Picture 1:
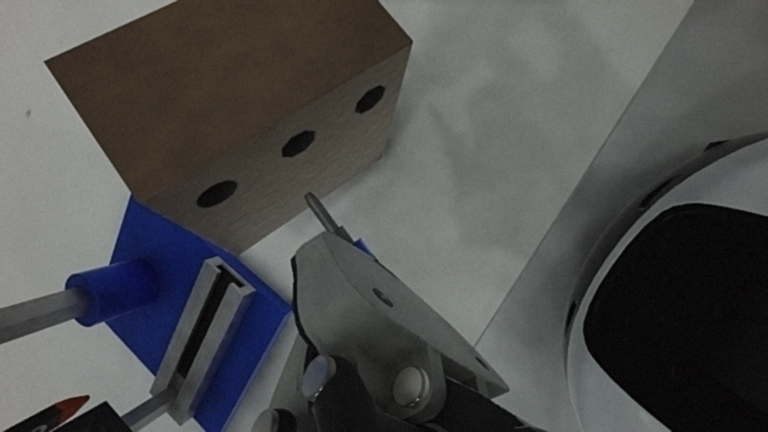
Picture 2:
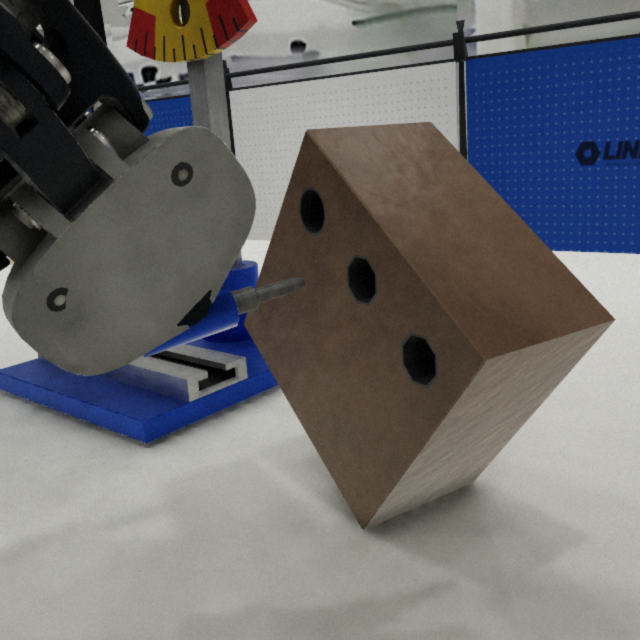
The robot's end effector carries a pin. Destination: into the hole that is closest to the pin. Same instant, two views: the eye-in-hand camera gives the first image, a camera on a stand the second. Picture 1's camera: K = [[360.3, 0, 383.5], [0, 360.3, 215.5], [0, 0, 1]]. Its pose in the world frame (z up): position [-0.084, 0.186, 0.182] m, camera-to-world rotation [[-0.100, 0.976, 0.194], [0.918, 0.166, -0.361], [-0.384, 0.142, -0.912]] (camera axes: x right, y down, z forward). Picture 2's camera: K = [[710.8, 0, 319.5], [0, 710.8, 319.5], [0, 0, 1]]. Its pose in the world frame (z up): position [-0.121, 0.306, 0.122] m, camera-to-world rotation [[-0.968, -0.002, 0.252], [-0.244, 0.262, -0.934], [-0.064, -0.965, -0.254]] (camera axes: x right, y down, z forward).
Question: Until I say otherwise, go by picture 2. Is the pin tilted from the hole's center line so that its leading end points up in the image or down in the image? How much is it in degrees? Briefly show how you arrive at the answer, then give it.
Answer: Leading end at [302, 281]
20 mm back along its center line: [237, 302]
If it were straight, that would be at [238, 293]
The difference has a component of 8.4 px down in the image
At about 3.77 px/mm, that's 8.4 / 3.77 = 2.2 mm
Its rear end leans asin(2.2 / 20) = 6° that way, so its leading end points up in the image
Final answer: Up, 6 degrees

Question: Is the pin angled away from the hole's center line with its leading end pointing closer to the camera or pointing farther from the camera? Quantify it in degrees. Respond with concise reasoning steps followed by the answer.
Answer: Leading end at [302, 281]
20 mm back along its center line: [237, 302]
If it were straight, that would be at [238, 293]
The difference has a component of 4.2 px farther from the camera
At about 1.62 px/mm, that's 4.2 / 1.62 = 2.6 mm
Its rear end leans asin(2.6 / 20) = 7° that way, so its leading end points closer to the camera
Final answer: Closer, 7 degrees

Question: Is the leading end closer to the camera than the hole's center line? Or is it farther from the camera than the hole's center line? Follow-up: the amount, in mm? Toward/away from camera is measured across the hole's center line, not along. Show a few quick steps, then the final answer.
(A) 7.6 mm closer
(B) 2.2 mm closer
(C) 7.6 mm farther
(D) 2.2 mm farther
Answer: Picture 2: leading end at [302, 281], hole at [361, 280]
Picture 1: leading end at [307, 193], hole at [298, 144]
Let g be the gap along the axis, d the offset away from picture 2's camera, and s the offset downward in picture 2
s ≈ -3.0 mm
In picture 2 it looks 16.0 mm out along the axis: 0.82 g + 0.58 d + 0.01 s = 16.0
In picture 1 it looks -7.7 mm across the axis (right is positive): -0.76 d + 0.65 s = -7.7
Solving: g = 14.2 mm, d = 7.6 mm
Final answer: C

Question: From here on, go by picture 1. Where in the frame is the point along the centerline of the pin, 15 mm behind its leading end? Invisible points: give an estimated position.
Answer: [334, 230]

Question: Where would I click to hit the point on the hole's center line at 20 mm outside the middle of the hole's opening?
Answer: [334, 191]

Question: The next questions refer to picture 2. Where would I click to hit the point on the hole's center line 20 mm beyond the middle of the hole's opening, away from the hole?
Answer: [301, 292]

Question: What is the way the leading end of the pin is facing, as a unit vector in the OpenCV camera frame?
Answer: [0.87, -0.31, 0.40]

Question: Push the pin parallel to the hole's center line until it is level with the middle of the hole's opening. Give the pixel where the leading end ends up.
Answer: [344, 273]

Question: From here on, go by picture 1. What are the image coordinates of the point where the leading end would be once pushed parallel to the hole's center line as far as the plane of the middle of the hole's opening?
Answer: [282, 160]
